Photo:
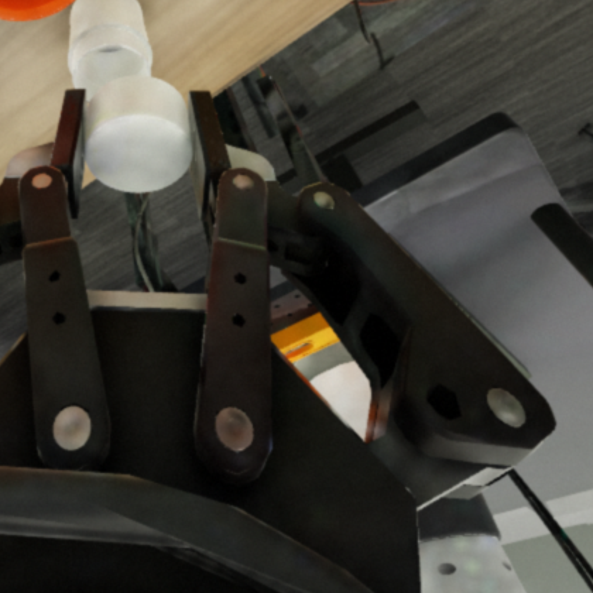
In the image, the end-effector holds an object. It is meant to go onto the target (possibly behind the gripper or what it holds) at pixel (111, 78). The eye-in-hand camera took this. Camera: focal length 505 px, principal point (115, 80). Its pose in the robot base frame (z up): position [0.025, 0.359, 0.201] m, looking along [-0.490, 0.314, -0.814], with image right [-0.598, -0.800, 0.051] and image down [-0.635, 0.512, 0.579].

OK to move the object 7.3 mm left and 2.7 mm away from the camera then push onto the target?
Not yet. Tilt the object's rear end 4 degrees right, pivoting on its leading end. Then make that move, and guide it straight on.
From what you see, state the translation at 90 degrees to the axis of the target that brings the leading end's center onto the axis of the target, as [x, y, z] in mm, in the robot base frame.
[1.5, 7.7, 0.0]
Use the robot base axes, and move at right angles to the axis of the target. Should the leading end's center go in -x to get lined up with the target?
No
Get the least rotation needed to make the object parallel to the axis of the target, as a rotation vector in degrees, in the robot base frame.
[3, -1, 0]
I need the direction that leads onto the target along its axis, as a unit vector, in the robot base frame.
[0.00, 0.00, -1.00]
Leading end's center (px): (136, 115)
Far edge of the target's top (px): (115, 109)
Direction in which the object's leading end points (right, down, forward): [0.01, -0.60, 0.80]
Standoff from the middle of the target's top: 26.3 mm
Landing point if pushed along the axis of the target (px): (130, 70)
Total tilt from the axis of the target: 4 degrees
